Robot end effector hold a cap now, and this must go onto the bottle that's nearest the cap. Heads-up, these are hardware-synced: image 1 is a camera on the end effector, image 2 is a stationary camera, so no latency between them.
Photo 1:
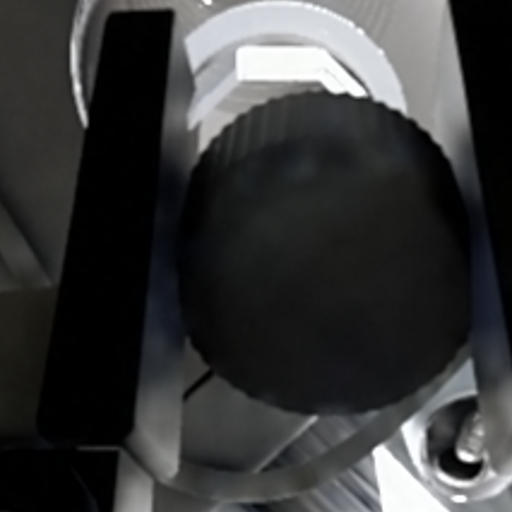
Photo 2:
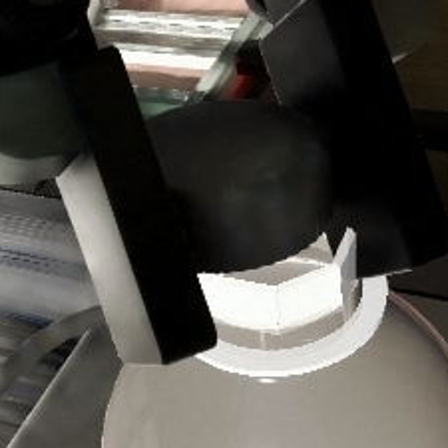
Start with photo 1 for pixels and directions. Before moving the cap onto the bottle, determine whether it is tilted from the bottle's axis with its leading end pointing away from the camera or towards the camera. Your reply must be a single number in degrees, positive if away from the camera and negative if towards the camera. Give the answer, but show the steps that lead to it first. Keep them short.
If it were straight, the cap would be seen about 27° from end-on
It's seen about 33° from end-on
Its tail end leans 33 - 27 = 6° away from the camera, so its leading end points towards the camera
Answer: -6
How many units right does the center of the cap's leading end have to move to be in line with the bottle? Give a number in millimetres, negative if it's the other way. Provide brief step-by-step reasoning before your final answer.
Leading end at (323, 219), bottle at (280, 171)
Gap along the axis ≈ 2.0 mm
Pushed straight on, it lands at (321, 210)
Its miss has a component of 35.1 px right
Scale that way ≈ 9.29 px/mm
Offset = 35.1 / 9.29 = 3.8 mm
Answer: -3.8
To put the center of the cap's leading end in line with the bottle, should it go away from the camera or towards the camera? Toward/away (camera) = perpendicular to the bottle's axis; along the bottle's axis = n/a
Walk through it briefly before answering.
Photo 1: leading end at (323, 219), bottle at (280, 171)
Photo 2: leading end at (224, 214), bottle at (269, 232)
Let g be the gap along the axis, d the offset away from photo 1's camera, and s the offset to the right in photo 1
s ≈ 3.8 mm
In photo 1 it looks 5.2 mm out along the axis: 0.41 g + 0.91 d - 0.05 s = 5.2
In photo 2 it looks 3.0 mm out along the axis: 0.78 g + 0.54 d - 0.33 s = 3.0
Solving: g = 2.0 mm, d = 5.0 mm
Answer: Towards
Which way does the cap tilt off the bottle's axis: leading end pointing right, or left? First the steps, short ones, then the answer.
Leading end at (323, 219)
10 mm back along its center line: (325, 281)
If it were straight, that would be at (333, 271)
The difference has a component of 9.0 px left
At about 10.69 px/mm, that's 9.0 / 10.69 = 0.8 mm
Its tail end leans asin(0.8 / 10) = 5° that way, so its leading end points right
Answer: Right
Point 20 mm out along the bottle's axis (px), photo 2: (256, 109)
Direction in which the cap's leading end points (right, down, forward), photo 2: [0.10, 0.85, 0.52]
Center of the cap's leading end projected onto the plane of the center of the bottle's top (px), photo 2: (226, 226)
